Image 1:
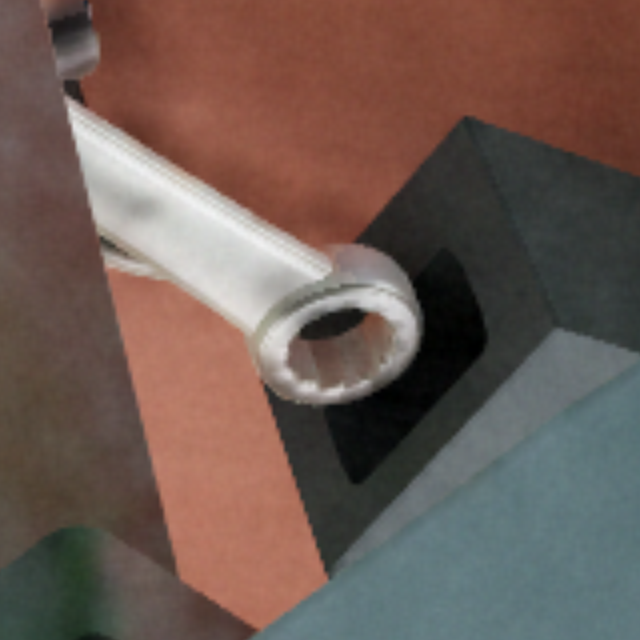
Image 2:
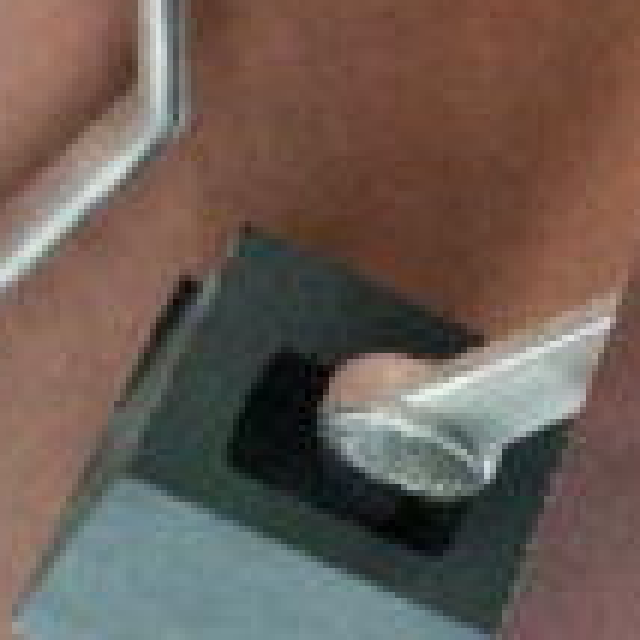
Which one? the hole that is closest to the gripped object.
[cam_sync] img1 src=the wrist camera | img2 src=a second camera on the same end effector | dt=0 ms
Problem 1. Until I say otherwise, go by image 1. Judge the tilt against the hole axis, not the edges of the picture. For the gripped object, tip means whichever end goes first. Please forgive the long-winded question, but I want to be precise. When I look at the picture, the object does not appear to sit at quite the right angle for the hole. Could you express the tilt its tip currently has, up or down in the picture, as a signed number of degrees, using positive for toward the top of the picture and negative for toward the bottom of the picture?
-11°
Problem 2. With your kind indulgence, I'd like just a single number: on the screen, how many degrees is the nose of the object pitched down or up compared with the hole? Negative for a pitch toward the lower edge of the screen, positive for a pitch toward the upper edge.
-11°
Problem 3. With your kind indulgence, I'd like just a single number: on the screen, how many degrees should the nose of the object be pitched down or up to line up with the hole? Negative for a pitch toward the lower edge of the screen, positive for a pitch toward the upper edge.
+11°
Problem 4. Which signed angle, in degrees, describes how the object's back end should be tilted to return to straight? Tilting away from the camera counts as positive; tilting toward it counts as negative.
+7°
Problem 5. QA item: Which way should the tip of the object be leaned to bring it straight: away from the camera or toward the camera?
The tip should be leaned 7° toward the camera.
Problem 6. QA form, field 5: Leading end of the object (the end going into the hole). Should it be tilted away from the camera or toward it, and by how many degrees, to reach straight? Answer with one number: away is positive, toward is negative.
-7°
